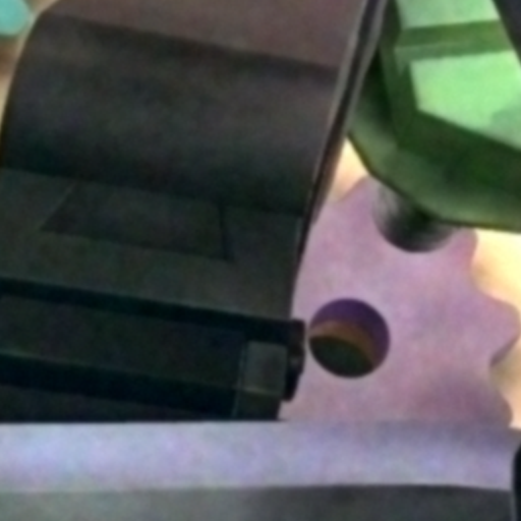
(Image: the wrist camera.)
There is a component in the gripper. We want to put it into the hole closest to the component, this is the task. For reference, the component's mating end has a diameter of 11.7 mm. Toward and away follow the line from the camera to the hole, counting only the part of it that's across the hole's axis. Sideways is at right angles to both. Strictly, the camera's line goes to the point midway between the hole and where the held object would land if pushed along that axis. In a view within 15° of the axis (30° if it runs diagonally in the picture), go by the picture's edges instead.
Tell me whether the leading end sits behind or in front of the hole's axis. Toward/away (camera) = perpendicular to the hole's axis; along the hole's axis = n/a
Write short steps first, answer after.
Leading end at [411, 213], hole at [349, 337]
Gap along the axis ≈ 34.8 mm
Pushed straight in, it lands at [359, 312]
Its miss has a component of 27.2 px away from the viewer
Scale that way ≈ 6.43 px/mm
Offset = 27.2 / 6.43 = 4.2 mm
Final answer: behind
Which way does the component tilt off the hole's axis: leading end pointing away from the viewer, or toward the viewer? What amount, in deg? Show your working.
If it were straight, the component would be seen about 28° from end-on
It's seen about 21° from end-on
Its top leans 28 - 21 = 7° toward the viewer, so its leading end points away from the viewer
Final answer: away, 7°
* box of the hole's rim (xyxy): [308, 298, 389, 377]
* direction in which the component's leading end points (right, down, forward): [-0.24, 0.44, 0.86]
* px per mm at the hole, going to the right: 6.9
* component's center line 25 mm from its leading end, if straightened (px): [456, 125]
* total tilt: 6°
